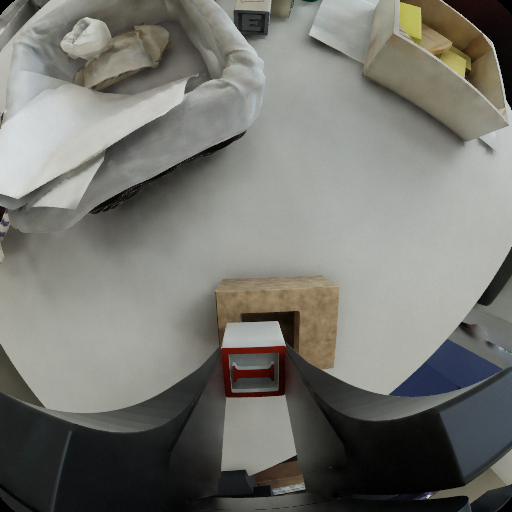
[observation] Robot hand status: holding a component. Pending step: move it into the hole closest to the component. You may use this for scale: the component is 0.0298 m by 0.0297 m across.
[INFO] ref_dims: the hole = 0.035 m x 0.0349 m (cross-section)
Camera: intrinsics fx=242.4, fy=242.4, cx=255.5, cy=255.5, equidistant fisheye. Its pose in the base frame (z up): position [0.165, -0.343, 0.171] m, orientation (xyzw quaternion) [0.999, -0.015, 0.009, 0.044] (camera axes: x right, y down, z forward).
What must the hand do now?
Shift the component 10 mm right. Then guide it straight in.
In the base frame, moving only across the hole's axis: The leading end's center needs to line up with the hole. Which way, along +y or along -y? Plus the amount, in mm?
2 mm +y
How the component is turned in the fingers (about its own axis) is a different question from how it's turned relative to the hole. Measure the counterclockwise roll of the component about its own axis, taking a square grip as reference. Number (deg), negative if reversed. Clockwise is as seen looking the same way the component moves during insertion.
-1
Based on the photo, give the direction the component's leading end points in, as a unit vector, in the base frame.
[-0.01, 0.02, -1.00]
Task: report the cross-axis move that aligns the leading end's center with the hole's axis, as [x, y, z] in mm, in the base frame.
[10.2, 1.6, 0.0]
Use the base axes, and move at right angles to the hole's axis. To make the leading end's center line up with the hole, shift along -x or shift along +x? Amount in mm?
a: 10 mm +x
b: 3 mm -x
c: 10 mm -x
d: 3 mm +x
a
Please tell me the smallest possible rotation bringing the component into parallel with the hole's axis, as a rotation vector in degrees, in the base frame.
[-1, -1, 0]
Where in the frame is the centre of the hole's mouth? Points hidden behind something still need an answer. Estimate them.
(270, 339)
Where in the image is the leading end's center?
(253, 344)
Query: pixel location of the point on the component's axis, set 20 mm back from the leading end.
(254, 362)
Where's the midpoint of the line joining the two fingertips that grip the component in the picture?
(251, 347)
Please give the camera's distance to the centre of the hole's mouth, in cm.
14.7 cm
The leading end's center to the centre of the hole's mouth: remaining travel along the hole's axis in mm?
3 mm
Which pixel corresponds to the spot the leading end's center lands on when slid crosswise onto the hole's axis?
(270, 341)
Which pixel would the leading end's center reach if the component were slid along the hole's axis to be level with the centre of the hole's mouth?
(253, 342)
